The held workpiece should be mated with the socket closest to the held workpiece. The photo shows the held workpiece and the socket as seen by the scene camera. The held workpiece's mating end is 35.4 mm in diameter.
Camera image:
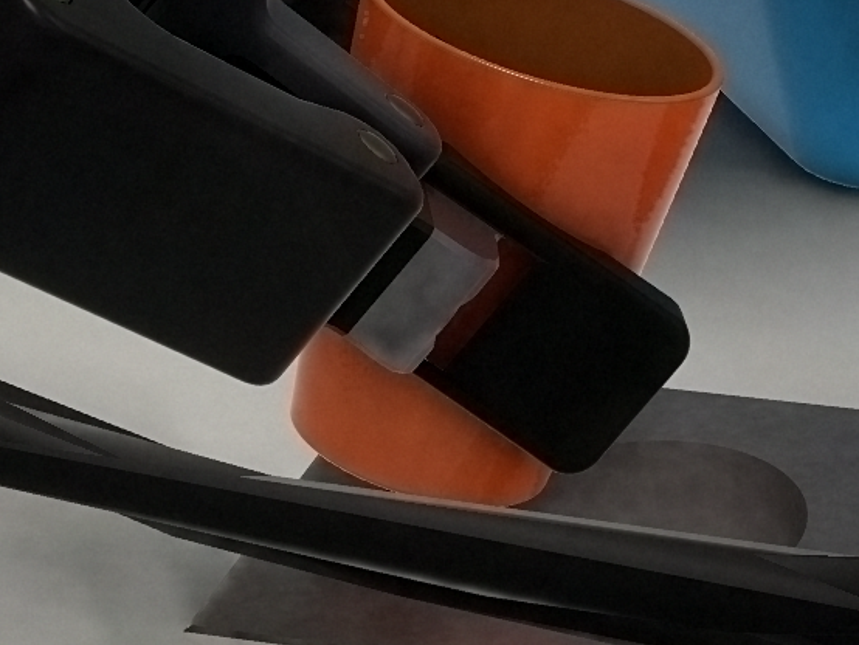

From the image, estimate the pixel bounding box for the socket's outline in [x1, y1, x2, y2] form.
[481, 440, 807, 608]

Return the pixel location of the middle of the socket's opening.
[643, 522]

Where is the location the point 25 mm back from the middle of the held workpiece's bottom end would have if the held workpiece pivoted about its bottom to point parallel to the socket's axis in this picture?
[396, 255]

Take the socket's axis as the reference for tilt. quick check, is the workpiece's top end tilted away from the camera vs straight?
yes

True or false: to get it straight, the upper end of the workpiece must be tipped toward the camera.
True

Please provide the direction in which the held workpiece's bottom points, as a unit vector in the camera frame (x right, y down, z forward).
[-0.25, 0.89, 0.38]

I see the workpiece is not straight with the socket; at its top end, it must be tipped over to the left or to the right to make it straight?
It must be tipped to the left.

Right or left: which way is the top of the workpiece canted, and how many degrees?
Right, 21 degrees

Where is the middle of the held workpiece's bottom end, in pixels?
[416, 448]

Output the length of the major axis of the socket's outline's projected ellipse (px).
326

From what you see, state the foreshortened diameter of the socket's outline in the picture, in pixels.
165

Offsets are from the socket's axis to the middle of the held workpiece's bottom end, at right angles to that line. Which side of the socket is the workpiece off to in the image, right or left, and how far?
Left, 25 mm

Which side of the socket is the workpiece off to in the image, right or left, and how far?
Left, 25 mm

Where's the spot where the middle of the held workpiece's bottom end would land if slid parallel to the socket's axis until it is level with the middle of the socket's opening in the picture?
[424, 518]

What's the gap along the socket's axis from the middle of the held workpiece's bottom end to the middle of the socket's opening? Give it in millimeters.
9 mm

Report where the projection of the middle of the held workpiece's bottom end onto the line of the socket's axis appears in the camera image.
[638, 452]

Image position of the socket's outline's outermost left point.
[481, 537]

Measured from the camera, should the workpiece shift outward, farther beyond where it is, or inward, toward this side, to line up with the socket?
Inward
